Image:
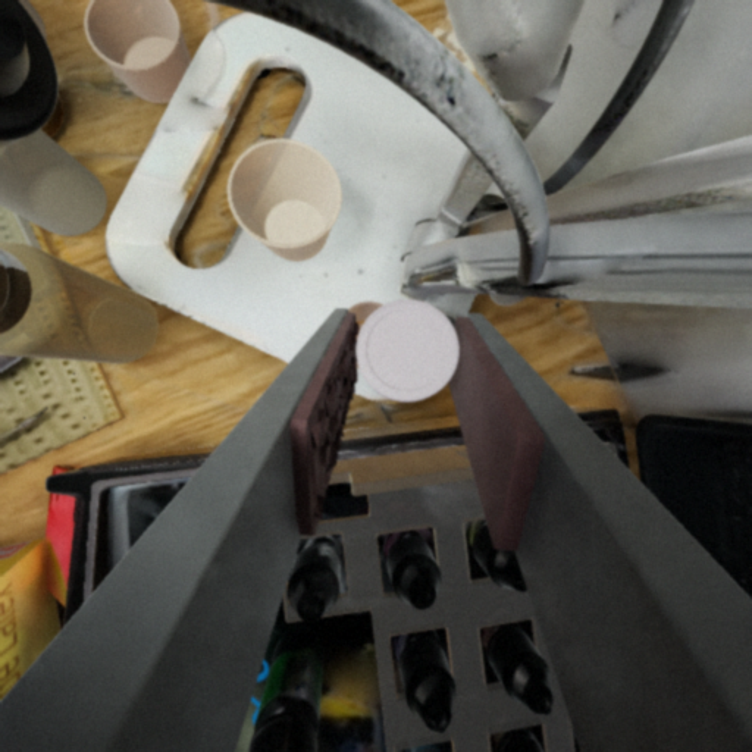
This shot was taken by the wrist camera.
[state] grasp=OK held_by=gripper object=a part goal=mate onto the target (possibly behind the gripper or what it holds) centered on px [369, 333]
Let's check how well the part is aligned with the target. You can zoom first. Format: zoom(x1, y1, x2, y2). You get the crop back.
zoom(260, 260, 470, 470)
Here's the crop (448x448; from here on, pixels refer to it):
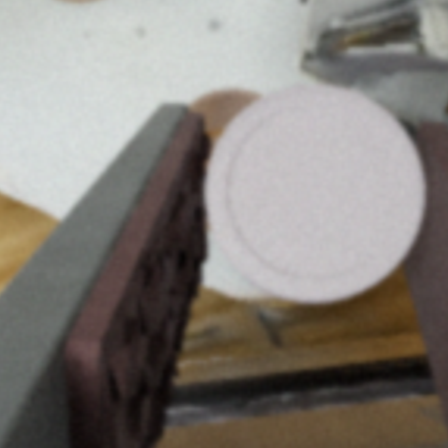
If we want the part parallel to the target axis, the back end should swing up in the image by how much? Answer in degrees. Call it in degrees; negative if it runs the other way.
-4
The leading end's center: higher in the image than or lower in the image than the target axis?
lower
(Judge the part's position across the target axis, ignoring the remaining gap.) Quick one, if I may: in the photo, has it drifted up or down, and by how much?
Down, 10 mm
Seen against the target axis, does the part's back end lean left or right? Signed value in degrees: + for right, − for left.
-7
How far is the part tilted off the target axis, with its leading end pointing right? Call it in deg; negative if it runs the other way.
7
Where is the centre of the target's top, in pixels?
(234, 156)
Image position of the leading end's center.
(312, 198)
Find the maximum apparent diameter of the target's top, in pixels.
139 px
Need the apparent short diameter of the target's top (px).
135 px
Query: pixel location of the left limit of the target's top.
(164, 155)
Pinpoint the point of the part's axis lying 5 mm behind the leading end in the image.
(314, 191)
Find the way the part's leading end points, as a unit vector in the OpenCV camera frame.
[0.03, 0.09, 1.00]
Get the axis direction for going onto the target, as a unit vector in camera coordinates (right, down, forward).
[-0.09, 0.03, 1.00]
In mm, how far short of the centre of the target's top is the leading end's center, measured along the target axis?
Can't tell exactly from nearly end-on: roughly 29 to 42 mm. A look from the side would help.
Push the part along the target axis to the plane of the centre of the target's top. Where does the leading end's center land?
(275, 218)
